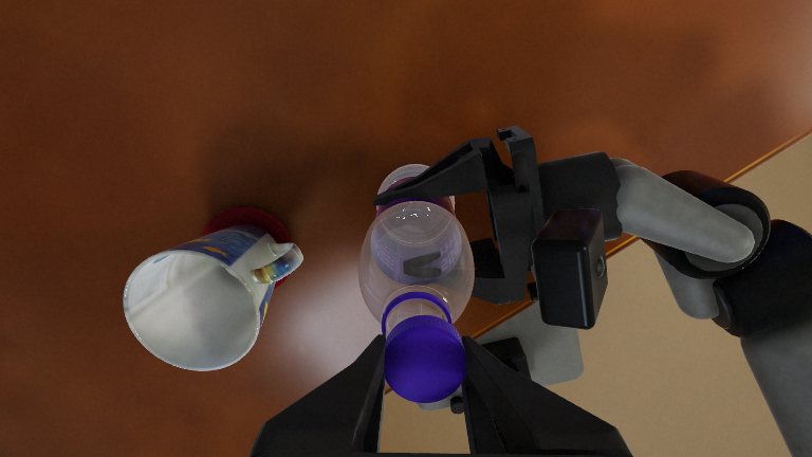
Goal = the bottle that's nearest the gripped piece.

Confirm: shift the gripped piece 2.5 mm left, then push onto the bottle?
No. Swing the gripped piece's back end 4° farther from the camera, pivoting on its leading end. Then make that move, and push it straight on.

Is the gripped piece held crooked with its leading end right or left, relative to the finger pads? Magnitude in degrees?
0°

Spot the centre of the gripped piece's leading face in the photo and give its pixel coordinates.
[423, 350]

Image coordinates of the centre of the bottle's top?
[416, 341]

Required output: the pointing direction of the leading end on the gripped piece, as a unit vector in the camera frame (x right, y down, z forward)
[0.00, -0.25, 0.97]

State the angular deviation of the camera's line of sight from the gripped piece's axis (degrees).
31

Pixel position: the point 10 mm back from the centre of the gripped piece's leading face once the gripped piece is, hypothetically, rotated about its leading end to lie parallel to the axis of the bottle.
[424, 367]

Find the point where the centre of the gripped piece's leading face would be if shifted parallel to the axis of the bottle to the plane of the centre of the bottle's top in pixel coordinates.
[423, 340]

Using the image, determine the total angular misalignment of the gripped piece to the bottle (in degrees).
4
